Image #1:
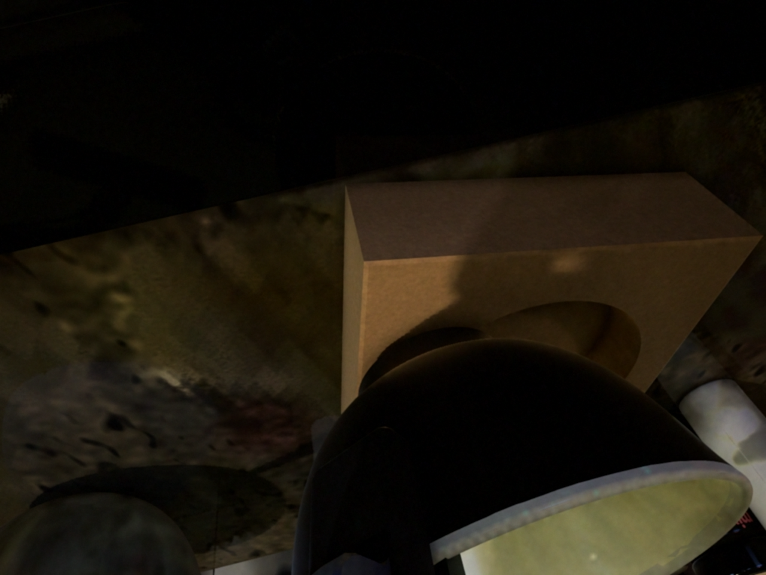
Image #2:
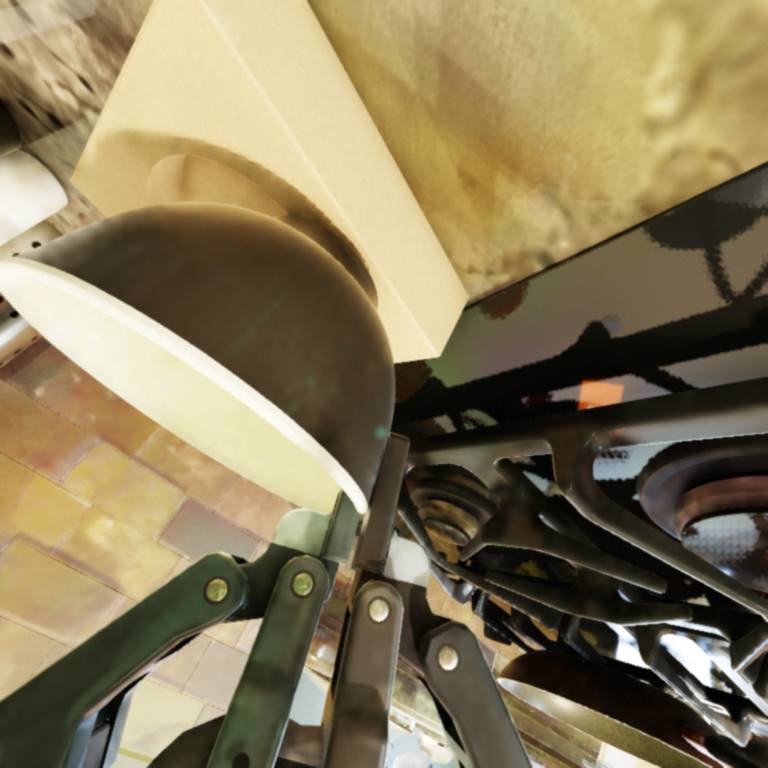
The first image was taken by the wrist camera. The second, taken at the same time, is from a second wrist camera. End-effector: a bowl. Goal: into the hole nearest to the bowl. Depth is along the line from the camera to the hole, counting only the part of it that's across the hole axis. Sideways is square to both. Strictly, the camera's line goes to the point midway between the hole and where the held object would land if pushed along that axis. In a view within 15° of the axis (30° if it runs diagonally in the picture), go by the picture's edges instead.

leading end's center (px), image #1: (431, 380)
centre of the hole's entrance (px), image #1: (525, 384)
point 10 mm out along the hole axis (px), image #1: (536, 407)
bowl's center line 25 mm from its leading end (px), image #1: (459, 445)
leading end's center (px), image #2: (317, 277)
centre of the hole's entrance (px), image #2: (241, 266)
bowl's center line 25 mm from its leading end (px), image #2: (279, 324)
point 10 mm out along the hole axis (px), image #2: (226, 280)
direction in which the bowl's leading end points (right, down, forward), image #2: [0.46, -0.76, 0.45]
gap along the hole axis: 0.42 cm
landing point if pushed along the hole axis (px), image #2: (323, 271)
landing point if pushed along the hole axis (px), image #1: (428, 370)

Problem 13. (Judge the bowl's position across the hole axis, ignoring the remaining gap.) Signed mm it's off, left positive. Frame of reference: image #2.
-23.8 mm

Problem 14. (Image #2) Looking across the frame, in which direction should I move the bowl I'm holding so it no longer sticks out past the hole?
To the left.

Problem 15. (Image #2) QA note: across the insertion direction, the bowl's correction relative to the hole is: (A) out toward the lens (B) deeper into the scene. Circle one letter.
B

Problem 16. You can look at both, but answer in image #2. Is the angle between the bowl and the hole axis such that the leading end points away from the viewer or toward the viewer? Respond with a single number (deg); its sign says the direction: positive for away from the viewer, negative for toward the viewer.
-5

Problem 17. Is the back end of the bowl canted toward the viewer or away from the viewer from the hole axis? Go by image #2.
away

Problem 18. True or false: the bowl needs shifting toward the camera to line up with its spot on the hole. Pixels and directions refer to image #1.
False

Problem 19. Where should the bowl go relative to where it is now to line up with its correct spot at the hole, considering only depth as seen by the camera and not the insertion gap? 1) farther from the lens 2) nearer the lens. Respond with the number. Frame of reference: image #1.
1
